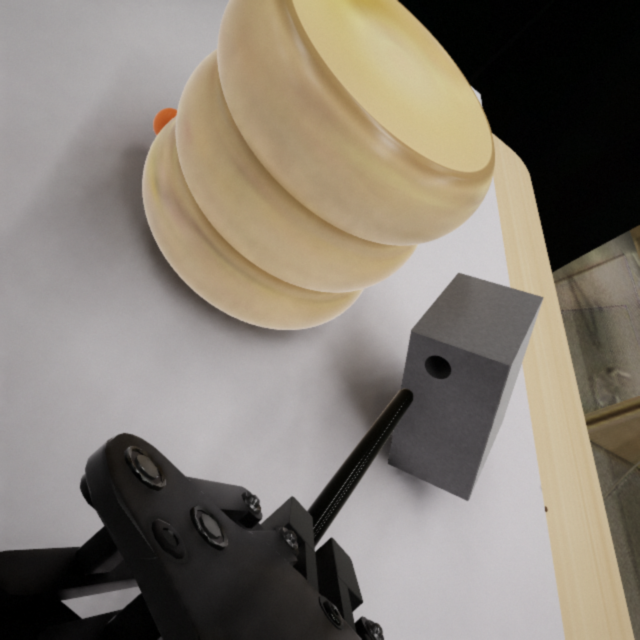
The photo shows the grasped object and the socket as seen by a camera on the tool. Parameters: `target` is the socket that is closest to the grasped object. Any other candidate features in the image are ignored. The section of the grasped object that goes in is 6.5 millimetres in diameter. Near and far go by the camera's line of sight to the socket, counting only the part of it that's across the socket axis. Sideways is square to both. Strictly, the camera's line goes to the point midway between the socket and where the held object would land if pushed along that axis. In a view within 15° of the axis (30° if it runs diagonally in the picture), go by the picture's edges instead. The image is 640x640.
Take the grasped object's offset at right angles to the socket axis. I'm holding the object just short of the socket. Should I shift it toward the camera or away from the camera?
I should shift it toward the camera.

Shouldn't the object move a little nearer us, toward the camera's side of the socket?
Yes

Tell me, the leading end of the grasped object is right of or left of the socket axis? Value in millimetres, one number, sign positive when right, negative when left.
-3

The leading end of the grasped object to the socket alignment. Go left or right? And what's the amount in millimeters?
right, 3 mm

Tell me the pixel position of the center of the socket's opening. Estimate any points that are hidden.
(437, 367)

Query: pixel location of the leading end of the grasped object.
(408, 392)

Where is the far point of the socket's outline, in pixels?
(431, 376)

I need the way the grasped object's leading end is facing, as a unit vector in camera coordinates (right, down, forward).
[0.51, -0.44, 0.74]

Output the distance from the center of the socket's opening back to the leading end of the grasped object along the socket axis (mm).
16 mm

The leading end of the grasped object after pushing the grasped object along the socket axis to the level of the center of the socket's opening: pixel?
(425, 368)

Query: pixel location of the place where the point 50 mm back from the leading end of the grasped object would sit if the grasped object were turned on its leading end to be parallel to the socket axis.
(336, 494)
